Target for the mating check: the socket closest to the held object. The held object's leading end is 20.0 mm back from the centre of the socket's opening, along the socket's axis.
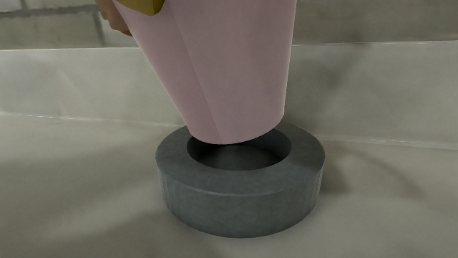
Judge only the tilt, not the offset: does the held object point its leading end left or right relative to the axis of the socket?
Right

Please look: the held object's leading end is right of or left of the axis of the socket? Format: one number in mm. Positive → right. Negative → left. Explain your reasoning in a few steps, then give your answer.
Leading end at (235, 115), socket at (238, 141)
Gap along the axis ≈ 20.0 mm
Pushed straight in, it lands at (235, 140)
Its miss has a component of 2.9 px left
Scale that way ≈ 1.31 px/mm
Offset = 2.9 / 1.31 = 2.2 mm
Answer: -2.2

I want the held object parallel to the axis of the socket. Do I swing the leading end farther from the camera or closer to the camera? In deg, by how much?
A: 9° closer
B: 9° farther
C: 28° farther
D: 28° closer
A

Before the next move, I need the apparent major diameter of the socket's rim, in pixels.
105 px

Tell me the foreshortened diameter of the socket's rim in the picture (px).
48 px

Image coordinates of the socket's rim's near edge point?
(239, 170)

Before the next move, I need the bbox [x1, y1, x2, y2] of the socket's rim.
[186, 123, 291, 170]

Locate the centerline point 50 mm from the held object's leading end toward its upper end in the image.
(219, 44)

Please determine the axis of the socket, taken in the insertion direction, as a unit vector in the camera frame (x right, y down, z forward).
[0.03, 0.92, 0.39]

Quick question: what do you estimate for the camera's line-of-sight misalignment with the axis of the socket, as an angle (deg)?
64°

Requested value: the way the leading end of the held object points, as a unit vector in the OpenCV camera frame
[0.20, 0.83, 0.52]

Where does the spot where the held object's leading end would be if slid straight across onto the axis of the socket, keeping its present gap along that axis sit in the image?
(238, 116)

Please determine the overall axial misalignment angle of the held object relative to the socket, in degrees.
14°
